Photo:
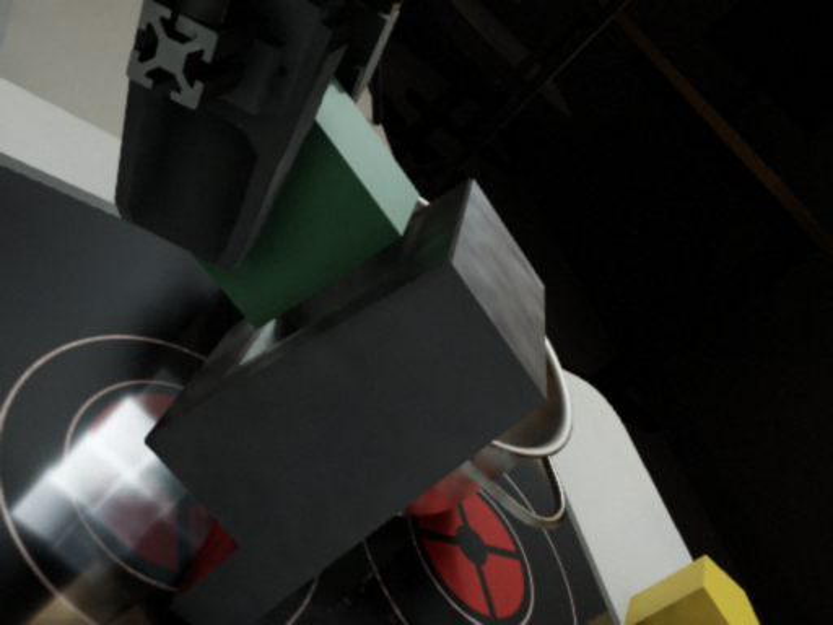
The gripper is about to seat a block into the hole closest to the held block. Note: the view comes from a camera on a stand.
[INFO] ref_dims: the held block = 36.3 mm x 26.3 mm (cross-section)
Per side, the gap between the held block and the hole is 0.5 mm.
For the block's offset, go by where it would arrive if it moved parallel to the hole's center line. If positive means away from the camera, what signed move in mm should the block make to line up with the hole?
-3 mm
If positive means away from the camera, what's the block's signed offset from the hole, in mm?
+3 mm
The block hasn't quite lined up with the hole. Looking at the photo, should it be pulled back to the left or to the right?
It should be pulled back to the left.
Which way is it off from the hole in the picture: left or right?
Right
